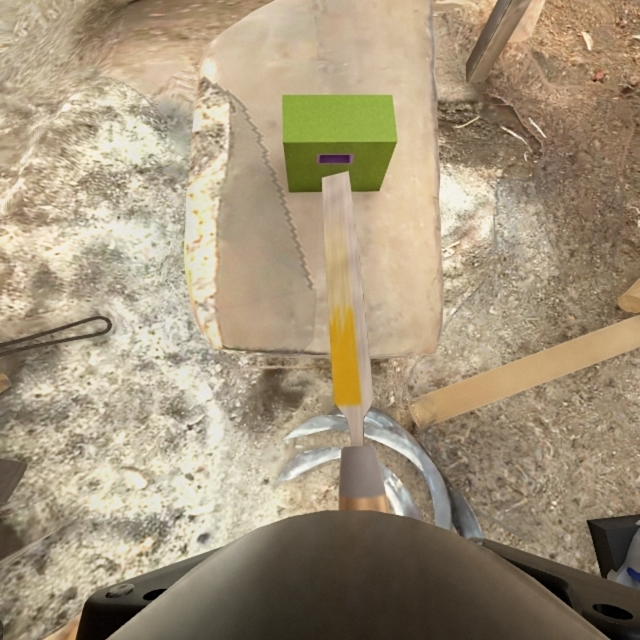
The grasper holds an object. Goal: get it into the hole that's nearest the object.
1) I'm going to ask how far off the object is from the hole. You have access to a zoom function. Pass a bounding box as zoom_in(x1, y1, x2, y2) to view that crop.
zoom_in(260, 130, 450, 320)
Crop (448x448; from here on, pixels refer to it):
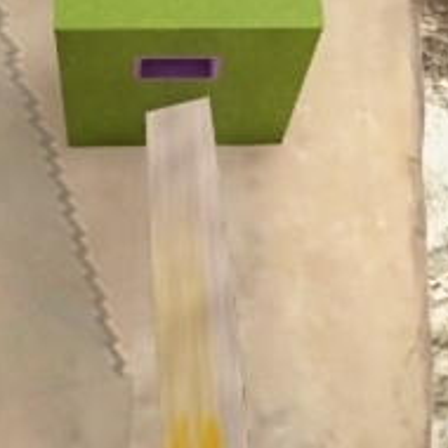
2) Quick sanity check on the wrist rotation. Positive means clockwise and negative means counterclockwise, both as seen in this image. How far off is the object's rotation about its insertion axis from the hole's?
-16°
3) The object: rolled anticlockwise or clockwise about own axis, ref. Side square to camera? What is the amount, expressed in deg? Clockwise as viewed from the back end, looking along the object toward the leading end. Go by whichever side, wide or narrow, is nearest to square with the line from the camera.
anticlockwise, 8°
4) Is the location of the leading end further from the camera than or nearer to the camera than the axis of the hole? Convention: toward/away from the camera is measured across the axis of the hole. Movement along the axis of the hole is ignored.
nearer
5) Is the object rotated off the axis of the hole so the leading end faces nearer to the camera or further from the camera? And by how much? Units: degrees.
further, 10°
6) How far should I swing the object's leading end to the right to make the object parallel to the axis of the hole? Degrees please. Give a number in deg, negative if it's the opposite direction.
+1
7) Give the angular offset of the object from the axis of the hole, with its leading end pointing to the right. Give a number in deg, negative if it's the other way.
-1
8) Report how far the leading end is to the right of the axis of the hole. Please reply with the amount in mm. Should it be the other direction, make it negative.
-1
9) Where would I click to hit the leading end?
[177, 110]
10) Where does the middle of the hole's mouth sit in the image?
[176, 68]
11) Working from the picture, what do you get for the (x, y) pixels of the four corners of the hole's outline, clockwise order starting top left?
[140, 59], [215, 58], [211, 77], [139, 78]
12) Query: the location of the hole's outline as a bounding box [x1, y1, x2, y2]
[139, 58, 215, 78]
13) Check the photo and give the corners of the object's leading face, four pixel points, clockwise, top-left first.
[145, 112], [208, 96], [210, 108], [148, 123]
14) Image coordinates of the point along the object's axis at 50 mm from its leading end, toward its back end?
[188, 232]
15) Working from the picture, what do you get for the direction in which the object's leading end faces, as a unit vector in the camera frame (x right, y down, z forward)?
[-0.04, -0.93, 0.37]
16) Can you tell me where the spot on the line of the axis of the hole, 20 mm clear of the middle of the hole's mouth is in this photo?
[180, 118]
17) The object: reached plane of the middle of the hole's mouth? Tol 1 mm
no
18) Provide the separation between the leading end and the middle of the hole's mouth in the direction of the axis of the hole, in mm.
23 mm
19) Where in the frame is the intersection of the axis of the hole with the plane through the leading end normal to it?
[180, 126]
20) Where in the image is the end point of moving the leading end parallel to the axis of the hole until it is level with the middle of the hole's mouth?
[174, 50]
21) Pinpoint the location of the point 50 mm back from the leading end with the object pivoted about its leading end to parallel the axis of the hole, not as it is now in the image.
[186, 249]
